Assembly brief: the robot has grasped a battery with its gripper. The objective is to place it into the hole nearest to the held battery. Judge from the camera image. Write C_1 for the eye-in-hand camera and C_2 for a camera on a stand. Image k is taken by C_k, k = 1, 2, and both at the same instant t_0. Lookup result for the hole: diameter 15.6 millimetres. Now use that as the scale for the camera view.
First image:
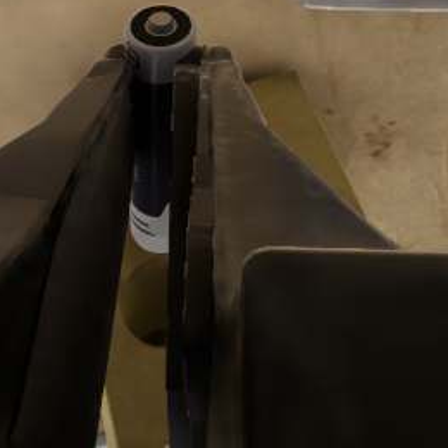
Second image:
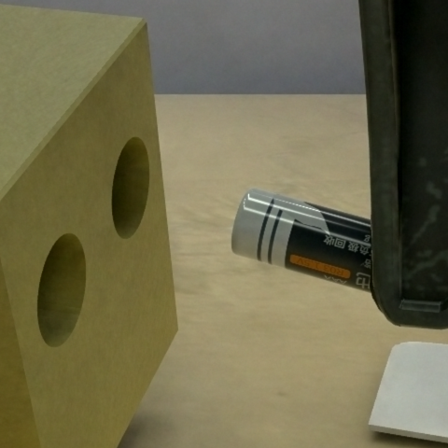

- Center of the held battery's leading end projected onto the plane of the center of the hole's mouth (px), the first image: (164, 282)
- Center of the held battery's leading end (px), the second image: (240, 220)
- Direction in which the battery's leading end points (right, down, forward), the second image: [-0.95, -0.27, 0.16]
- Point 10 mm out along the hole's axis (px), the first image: (164, 268)
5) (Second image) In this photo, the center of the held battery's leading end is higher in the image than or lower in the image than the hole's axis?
Lower
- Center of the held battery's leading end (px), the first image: (162, 227)
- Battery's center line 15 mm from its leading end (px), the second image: (336, 246)
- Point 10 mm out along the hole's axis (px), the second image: (193, 196)
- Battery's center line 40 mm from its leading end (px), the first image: (160, 37)
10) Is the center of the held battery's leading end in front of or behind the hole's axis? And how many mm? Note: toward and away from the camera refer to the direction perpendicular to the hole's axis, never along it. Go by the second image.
Behind, 1 mm
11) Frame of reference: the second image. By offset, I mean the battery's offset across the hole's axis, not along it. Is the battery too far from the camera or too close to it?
Too far from the camera, by 1 mm.
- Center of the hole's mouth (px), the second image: (131, 188)
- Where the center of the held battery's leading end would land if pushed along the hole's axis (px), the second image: (131, 205)
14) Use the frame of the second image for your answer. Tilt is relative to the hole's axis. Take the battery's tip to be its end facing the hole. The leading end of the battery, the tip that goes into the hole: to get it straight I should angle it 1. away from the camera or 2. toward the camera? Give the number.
1
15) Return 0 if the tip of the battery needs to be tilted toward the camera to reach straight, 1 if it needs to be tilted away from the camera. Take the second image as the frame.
1
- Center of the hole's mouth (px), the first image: (165, 299)
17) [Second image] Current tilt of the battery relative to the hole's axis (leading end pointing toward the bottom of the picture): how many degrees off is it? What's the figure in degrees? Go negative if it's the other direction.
-8
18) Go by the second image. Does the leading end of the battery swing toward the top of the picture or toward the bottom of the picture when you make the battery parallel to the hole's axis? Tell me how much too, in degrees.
Down, 8°
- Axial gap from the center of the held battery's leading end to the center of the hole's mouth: 17 mm
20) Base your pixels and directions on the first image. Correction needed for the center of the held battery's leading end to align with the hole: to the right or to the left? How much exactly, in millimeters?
0 mm
